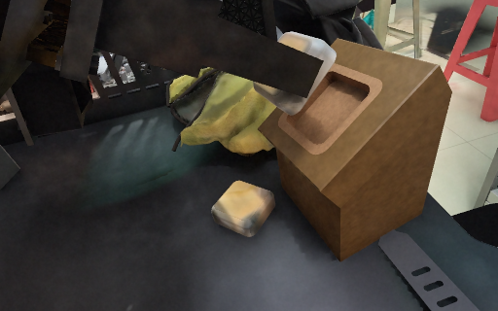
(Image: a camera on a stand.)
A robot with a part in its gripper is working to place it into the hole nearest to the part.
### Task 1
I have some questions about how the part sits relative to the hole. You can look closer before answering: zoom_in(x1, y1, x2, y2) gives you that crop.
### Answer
zoom_in(220, 20, 420, 220)
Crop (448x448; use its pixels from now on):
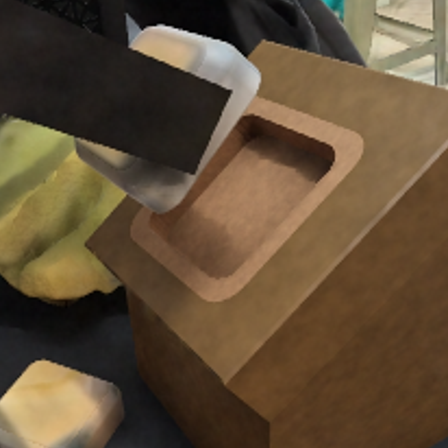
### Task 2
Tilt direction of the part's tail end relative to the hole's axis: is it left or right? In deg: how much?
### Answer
8° left
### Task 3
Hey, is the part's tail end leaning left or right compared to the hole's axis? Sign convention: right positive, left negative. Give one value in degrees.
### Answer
-8
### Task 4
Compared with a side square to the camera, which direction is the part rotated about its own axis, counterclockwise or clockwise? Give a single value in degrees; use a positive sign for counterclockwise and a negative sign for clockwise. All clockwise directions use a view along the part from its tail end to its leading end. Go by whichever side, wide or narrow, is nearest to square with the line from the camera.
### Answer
6
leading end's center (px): (177, 129)
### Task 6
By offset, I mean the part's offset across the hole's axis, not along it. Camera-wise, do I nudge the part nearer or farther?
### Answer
nearer
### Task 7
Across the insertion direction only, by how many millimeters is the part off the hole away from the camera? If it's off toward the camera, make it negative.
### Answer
+1.6 mm
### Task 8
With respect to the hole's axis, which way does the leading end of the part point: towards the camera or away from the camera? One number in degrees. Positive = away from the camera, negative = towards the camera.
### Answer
1
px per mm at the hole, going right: 4.5
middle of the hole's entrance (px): (233, 191)
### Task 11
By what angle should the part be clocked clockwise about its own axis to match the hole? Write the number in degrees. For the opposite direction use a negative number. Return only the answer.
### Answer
0
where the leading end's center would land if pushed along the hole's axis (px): (229, 188)
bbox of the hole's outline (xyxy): [141, 109, 346, 287]
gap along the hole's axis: 21.8 mm
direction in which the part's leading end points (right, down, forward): [0.75, 0.38, 0.55]
